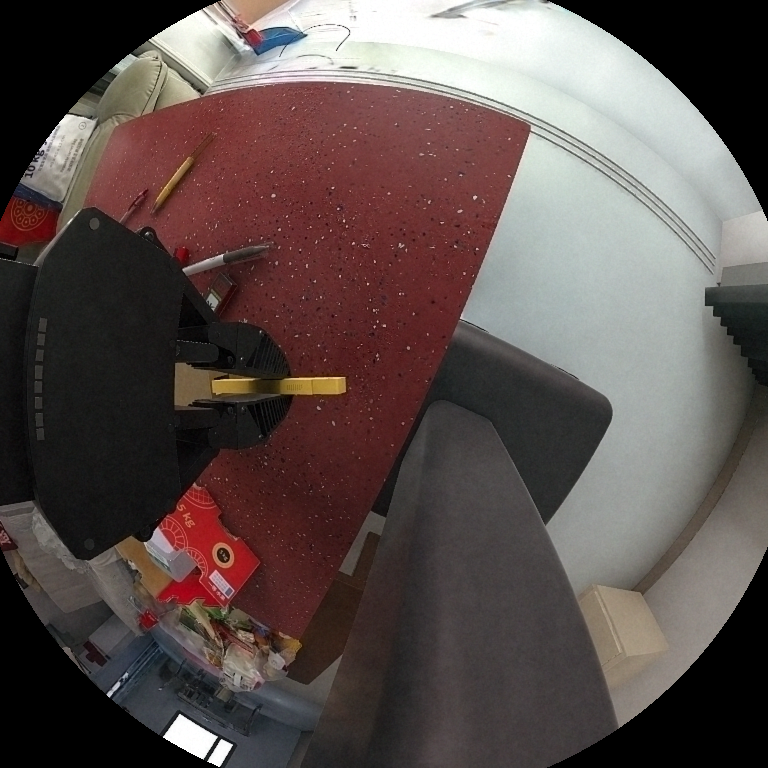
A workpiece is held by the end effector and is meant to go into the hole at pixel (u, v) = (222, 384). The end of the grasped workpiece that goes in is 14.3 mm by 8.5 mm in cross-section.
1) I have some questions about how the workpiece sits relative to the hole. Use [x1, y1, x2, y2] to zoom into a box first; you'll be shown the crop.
[160, 300, 300, 440]
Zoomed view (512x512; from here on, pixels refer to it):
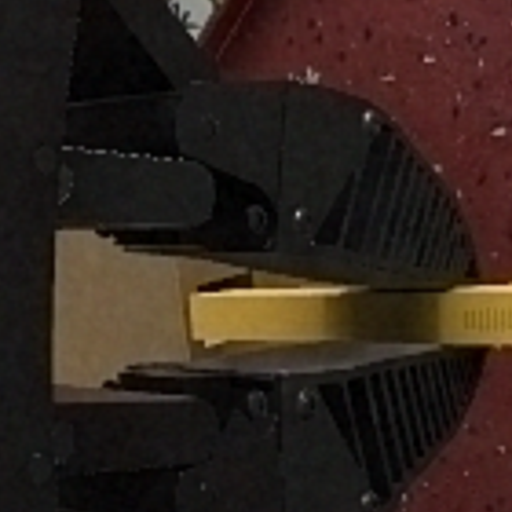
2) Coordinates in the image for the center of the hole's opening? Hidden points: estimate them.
[229, 308]
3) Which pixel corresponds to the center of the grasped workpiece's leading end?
[214, 313]
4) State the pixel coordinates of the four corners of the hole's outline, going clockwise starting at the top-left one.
[196, 285], [252, 271], [259, 329], [205, 347]
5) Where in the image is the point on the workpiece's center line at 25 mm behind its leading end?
[298, 313]
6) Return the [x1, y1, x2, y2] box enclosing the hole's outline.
[196, 271, 259, 347]
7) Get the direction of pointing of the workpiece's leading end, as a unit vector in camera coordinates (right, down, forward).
[-0.96, 0.00, 0.28]
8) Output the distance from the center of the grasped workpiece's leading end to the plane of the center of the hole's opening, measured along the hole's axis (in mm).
7.5
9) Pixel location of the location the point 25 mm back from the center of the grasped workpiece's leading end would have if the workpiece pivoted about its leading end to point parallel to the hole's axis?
[306, 311]
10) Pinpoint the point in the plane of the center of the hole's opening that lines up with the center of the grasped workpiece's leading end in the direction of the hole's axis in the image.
[189, 314]
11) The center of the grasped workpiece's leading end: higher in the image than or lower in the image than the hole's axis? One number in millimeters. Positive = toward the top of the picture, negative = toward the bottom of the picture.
-1.1
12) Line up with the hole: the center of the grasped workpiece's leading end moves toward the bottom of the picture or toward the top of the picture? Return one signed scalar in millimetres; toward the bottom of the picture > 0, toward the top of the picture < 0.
-1.1
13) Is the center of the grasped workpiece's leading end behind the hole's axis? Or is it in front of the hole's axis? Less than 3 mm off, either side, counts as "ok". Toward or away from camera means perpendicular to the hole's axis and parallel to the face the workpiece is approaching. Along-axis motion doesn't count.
in front
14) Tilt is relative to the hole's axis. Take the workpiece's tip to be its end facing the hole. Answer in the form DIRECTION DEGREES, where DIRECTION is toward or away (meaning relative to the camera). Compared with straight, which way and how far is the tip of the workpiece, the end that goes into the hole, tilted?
away 5.6
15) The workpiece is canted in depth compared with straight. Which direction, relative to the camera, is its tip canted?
Away from the camera
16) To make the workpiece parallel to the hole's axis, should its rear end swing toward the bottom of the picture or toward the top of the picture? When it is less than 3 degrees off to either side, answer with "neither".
neither
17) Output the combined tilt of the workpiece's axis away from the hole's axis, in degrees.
5.7
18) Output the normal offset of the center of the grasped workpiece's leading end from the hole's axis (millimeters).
12.8
